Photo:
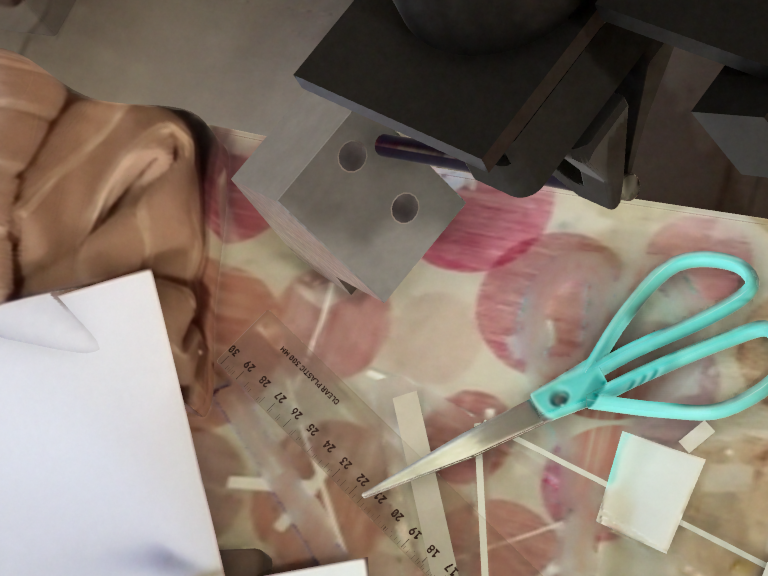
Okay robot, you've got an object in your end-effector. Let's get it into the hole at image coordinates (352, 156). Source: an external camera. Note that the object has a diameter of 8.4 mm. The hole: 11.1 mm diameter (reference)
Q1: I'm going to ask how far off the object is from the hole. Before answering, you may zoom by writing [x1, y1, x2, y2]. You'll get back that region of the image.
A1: [300, 70, 440, 210]
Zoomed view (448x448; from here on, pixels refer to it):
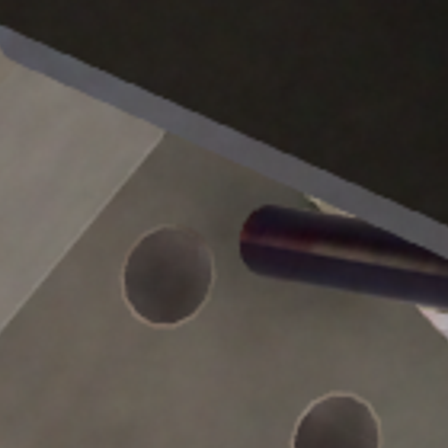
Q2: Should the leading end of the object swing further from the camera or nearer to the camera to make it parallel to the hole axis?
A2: further
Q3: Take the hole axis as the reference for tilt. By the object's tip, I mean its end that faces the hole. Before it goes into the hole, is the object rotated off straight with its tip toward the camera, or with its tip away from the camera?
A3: It's rotated with its tip toward the camera.
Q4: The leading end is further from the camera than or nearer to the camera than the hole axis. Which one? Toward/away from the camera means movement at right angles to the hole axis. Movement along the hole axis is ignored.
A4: further
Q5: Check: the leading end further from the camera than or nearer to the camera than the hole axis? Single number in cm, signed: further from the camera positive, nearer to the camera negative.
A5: +0.77
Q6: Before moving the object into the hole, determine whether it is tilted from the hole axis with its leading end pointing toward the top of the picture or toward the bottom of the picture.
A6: down
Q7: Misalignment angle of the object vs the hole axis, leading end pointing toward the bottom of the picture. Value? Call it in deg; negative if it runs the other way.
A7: +6
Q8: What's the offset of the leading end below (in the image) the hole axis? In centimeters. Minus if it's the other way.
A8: -0.78
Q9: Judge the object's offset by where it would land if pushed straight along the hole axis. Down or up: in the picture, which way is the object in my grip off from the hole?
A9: up
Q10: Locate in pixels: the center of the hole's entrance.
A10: [168, 276]
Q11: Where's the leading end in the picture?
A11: [267, 240]
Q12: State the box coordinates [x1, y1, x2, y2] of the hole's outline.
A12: [124, 228, 211, 323]
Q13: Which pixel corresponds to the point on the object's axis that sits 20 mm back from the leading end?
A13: [366, 257]
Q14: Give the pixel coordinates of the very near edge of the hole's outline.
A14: [127, 260]
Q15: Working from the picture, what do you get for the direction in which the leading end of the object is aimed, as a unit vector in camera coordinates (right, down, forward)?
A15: [-0.54, -0.16, 0.83]
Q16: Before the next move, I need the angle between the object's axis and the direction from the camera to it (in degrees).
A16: 33
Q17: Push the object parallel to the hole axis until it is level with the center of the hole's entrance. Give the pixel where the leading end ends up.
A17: [248, 233]
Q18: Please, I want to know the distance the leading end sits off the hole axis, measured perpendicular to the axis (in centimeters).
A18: 1.09
